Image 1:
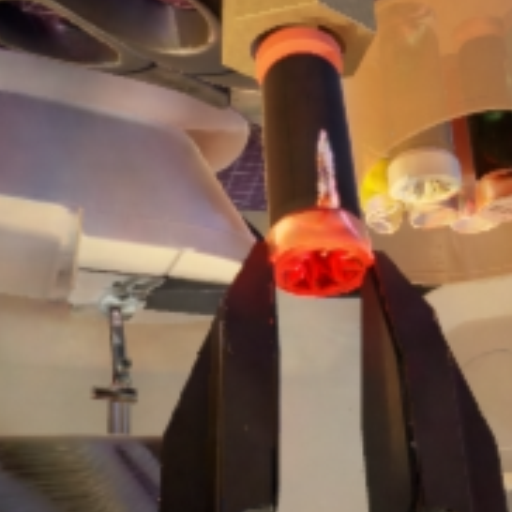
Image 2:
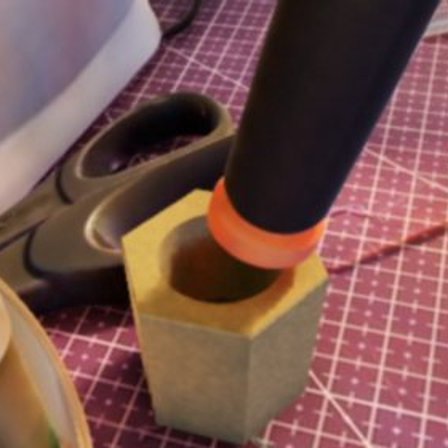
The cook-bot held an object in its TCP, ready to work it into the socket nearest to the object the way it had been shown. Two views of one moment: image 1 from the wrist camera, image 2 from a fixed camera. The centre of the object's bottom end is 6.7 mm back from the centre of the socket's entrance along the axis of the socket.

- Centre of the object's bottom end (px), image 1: [298, 58]
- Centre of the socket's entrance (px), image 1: [297, 50]
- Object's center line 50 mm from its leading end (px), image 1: [318, 249]
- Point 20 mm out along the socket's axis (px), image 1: [301, 126]
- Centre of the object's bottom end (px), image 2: [262, 225]
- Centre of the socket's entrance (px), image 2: [220, 255]
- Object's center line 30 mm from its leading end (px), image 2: [336, 46]
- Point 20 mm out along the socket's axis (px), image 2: [220, 154]
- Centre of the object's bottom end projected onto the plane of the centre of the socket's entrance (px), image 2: [260, 255]
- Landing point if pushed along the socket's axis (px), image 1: [297, 33]
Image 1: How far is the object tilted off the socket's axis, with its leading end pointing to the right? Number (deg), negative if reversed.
-2
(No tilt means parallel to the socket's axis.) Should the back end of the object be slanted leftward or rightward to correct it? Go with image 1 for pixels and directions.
It should be slanted leftward.
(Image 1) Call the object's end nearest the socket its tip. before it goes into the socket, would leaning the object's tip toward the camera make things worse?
no
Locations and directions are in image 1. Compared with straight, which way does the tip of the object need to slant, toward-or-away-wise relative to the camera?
Toward the camera
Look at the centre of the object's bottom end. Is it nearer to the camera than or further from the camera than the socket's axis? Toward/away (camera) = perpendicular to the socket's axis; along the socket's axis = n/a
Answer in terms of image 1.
Nearer
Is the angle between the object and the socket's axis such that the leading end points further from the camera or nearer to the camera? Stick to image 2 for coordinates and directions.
Further
